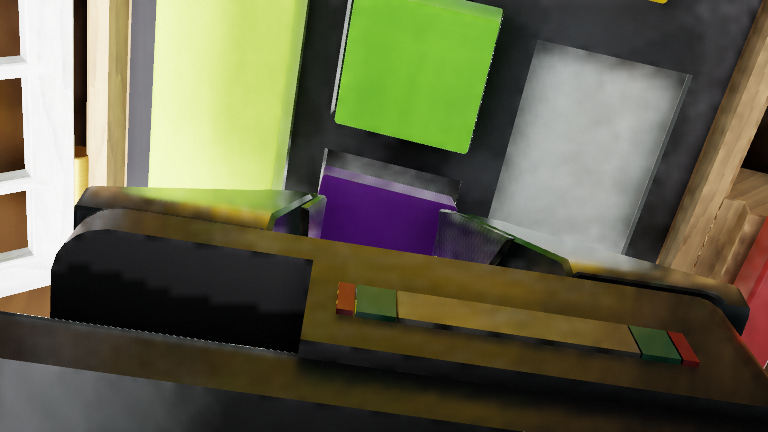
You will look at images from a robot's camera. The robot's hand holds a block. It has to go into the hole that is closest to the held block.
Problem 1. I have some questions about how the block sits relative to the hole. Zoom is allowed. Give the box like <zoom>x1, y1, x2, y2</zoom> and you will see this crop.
<zoom>290, 120, 550, 380</zoom>
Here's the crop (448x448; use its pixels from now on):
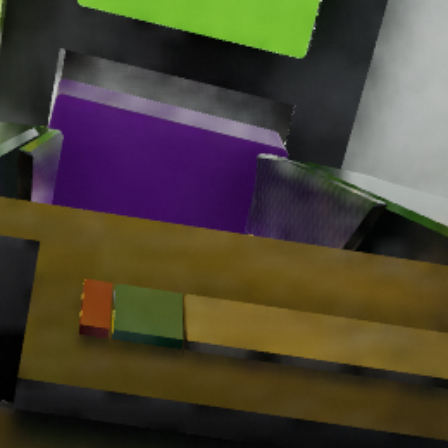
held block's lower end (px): [142, 210]

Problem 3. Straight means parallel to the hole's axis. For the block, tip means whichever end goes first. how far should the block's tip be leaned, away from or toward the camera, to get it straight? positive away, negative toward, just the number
-18°

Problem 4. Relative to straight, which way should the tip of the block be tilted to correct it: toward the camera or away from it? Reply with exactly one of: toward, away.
toward

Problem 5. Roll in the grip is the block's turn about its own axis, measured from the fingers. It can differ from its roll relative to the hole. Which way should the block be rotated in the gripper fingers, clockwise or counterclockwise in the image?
Counterclockwise

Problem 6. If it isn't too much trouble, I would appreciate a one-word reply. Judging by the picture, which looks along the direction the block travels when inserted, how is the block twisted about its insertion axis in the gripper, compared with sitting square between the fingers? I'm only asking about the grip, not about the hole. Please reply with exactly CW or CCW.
CW

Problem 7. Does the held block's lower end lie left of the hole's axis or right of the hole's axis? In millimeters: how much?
0.2 mm left
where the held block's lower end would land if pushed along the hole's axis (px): [155, 176]
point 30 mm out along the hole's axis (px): [106, 310]

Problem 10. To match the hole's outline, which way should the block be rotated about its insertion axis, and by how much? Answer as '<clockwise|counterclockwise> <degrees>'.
counterclockwise 3

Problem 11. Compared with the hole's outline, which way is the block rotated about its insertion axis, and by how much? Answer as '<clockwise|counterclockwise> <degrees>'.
clockwise 3
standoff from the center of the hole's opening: 8.8 mm
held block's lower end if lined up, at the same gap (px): [142, 213]
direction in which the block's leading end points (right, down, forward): [-0.03, -0.23, 0.97]
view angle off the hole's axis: 31°
